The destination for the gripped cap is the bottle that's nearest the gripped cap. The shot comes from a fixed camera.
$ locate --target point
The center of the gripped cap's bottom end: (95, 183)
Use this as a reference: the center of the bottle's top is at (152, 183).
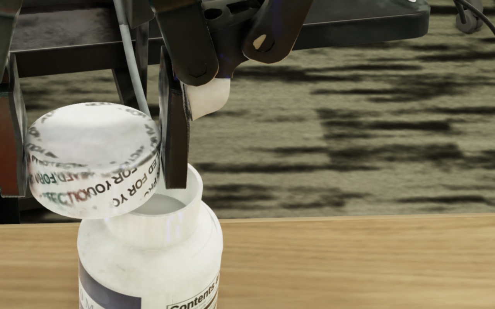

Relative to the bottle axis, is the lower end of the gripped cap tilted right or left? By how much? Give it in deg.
2° right
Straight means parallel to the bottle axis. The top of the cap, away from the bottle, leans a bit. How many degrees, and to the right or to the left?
2° to the left
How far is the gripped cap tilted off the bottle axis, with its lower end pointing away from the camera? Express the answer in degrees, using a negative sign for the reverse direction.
-5
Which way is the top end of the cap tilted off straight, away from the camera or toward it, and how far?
Away from the camera, 5 degrees
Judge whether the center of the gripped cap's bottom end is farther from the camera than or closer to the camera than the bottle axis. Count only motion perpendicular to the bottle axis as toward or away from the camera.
closer
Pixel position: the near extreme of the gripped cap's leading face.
(92, 222)
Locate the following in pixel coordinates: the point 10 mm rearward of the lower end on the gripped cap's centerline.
(93, 155)
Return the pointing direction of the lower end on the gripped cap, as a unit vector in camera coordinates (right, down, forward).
[-0.05, 0.83, 0.55]
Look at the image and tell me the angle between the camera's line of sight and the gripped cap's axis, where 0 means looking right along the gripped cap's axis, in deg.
55
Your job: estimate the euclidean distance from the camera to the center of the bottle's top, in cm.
31.1 cm
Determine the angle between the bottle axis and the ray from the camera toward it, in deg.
50
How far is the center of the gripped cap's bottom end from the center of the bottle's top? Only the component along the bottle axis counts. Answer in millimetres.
3 mm
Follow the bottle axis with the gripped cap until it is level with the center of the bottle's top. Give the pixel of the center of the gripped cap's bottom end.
(95, 191)
